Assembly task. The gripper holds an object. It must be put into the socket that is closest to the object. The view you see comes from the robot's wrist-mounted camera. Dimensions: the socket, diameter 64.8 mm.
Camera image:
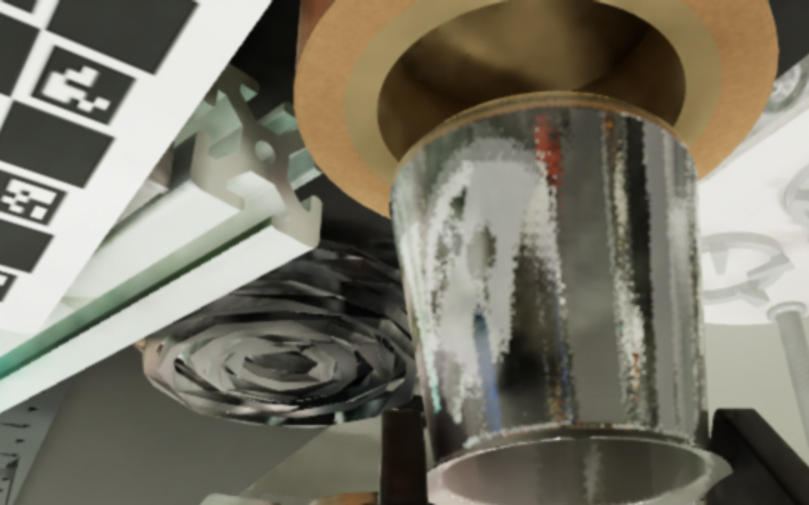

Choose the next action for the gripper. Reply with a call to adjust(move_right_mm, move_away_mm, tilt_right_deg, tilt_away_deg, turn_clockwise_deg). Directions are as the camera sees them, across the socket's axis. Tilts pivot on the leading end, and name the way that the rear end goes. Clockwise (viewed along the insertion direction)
adjust(-0.7, -7.3, 0, -2, 0)
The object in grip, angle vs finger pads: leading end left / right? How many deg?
0 deg
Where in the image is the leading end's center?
x=537, y=175
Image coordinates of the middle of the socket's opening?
x=528, y=114
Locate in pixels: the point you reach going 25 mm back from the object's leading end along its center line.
x=545, y=277
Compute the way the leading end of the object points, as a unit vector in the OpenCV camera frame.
[0.01, -0.89, 0.46]
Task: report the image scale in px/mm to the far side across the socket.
3.1
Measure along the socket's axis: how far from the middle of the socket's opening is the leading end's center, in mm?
11 mm
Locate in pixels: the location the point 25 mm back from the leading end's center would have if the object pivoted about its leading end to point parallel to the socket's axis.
x=546, y=275
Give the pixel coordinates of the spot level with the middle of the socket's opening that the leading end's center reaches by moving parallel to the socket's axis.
x=533, y=135
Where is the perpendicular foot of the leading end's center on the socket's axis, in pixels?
x=532, y=154
